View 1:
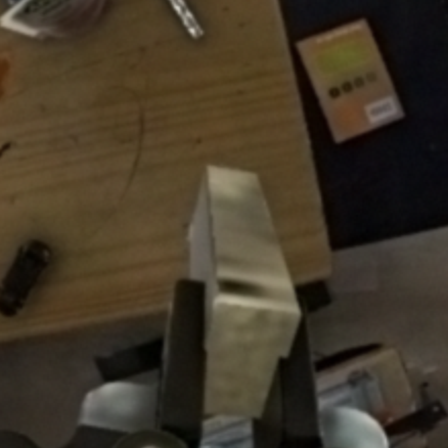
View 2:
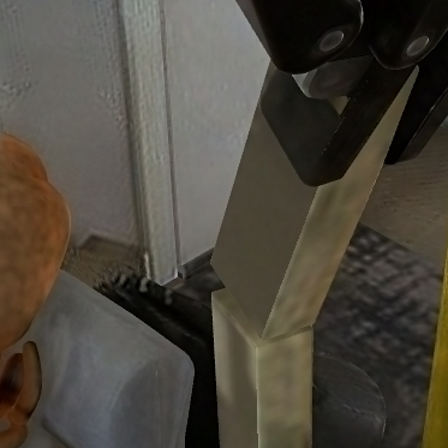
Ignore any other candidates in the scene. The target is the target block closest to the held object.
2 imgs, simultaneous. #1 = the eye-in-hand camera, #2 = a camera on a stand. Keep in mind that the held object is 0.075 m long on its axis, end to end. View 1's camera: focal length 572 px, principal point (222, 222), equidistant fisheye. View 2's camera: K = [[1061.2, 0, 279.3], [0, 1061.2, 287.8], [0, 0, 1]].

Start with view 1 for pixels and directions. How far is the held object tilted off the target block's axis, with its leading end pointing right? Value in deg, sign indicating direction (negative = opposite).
-2
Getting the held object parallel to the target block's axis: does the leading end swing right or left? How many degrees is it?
2° right
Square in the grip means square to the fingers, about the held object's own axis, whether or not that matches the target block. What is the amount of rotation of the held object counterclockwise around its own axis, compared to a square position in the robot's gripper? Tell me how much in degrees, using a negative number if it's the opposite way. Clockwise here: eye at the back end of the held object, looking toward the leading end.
-1
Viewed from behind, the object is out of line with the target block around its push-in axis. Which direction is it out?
Counterclockwise
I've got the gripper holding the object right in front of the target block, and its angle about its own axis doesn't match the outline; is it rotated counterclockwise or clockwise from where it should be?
It's rotated 5° counterclockwise from where it should be.
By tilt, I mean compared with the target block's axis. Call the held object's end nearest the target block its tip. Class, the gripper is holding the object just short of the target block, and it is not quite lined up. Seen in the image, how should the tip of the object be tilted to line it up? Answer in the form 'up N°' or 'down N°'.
down 19°
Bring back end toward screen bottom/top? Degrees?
Toward screen top, 19°
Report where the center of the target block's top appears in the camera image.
(221, 207)
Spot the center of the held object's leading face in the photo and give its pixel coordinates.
(222, 208)
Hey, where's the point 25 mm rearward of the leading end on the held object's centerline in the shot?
(227, 245)
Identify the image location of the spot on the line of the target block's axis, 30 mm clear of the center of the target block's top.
(222, 213)
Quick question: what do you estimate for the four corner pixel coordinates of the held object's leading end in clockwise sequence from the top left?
(205, 163), (256, 172), (238, 249), (189, 242)
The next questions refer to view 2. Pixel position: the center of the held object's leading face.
(261, 293)
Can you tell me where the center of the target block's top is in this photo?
(260, 309)
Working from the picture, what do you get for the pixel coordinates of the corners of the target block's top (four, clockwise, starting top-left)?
(209, 291), (265, 273), (315, 328), (256, 348)
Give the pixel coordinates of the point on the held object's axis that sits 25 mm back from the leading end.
(289, 220)
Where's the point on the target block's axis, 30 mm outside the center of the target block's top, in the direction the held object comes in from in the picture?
(258, 200)
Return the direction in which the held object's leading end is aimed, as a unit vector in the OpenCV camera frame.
[-0.25, 0.64, 0.72]
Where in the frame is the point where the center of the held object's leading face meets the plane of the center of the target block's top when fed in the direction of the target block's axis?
(261, 309)
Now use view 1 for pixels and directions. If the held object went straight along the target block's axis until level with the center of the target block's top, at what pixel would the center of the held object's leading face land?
(222, 207)
